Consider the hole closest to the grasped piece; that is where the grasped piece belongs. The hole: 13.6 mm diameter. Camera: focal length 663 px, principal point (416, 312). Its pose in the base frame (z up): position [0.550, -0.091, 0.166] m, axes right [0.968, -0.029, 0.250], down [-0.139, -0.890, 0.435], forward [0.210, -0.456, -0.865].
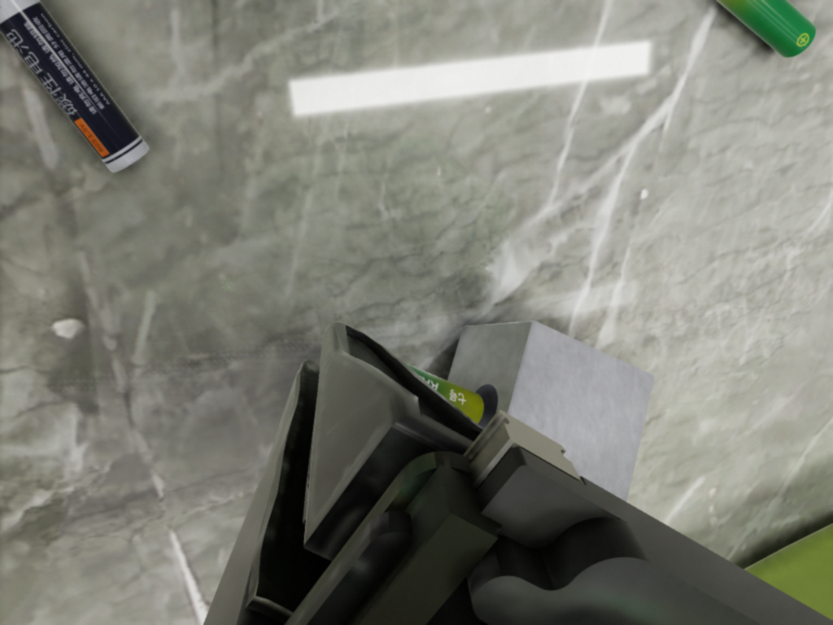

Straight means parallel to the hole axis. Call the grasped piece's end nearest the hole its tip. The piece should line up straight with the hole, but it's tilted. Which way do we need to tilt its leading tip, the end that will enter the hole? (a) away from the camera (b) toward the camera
b
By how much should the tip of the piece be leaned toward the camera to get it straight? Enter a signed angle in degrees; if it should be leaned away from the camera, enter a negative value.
8°
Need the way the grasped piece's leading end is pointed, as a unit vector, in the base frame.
[0.80, -0.59, -0.12]
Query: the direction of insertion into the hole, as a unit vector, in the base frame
[0.85, -0.53, 0.00]
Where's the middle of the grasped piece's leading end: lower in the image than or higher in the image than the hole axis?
Lower
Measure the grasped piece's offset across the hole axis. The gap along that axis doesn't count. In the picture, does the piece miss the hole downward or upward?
It misses downward in the picture.
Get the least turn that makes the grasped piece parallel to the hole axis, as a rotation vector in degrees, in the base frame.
[-4, -6, 5]
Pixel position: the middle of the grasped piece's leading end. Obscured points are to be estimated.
(471, 412)
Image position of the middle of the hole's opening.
(481, 408)
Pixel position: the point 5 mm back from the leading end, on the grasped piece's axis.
(457, 406)
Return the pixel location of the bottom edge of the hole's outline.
(473, 432)
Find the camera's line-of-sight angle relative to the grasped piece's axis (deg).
50°
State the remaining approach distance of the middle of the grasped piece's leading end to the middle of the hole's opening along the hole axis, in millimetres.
3 mm
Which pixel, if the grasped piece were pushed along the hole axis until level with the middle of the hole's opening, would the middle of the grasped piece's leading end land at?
(479, 414)
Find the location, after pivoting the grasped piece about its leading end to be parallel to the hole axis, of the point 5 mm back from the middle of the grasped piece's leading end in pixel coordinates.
(456, 406)
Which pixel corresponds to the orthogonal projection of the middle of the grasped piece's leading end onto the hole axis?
(473, 405)
